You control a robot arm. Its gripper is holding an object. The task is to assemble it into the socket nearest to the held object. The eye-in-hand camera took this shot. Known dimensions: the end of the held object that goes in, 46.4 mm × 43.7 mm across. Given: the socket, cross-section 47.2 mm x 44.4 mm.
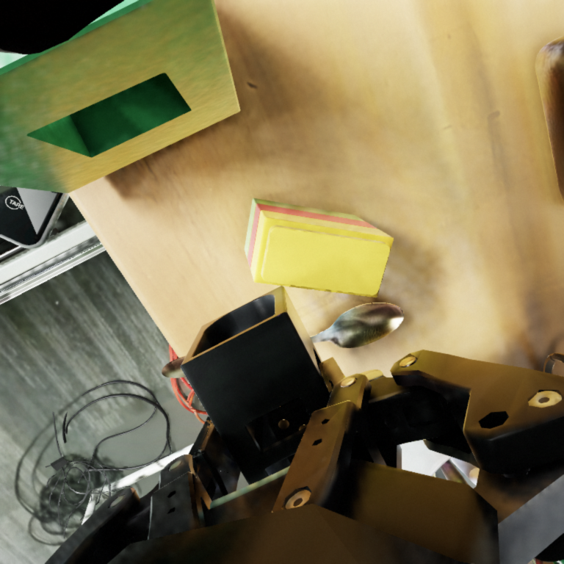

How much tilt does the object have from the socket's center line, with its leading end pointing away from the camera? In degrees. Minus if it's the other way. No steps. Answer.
-2.1
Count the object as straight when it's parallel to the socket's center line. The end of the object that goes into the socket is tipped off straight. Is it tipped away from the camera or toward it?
toward
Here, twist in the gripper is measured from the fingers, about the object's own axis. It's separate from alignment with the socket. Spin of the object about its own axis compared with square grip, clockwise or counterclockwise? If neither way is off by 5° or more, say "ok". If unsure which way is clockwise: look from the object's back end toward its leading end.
ok
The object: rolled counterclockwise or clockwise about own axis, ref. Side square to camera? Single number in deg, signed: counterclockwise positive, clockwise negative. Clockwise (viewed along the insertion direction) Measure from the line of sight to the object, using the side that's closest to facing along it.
+12.5
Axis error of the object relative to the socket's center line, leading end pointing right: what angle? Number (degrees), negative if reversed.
-2.7
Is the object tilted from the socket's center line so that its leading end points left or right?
left
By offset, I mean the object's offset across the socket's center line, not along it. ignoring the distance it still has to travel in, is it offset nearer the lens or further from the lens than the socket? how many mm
further from the lens, 13 mm
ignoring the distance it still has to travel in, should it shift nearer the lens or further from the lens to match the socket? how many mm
nearer the lens, 13 mm
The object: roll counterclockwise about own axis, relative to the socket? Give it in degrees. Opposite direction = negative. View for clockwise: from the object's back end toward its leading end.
+2.0
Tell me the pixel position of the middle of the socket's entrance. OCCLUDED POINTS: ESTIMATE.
(121, 120)
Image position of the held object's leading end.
(237, 320)
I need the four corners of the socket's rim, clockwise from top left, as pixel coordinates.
(25, 135), (162, 68), (191, 110), (92, 157)
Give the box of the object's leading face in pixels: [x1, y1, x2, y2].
[178, 284, 286, 366]
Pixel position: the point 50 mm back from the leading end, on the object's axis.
(291, 418)
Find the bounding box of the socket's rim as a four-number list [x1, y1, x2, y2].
[25, 68, 191, 157]
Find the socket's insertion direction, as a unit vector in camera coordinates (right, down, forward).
[-0.42, -0.89, -0.16]
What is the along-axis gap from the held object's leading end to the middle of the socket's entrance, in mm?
84 mm
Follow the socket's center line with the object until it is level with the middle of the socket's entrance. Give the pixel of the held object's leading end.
(140, 126)
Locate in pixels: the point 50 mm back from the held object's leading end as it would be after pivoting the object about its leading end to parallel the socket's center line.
(287, 423)
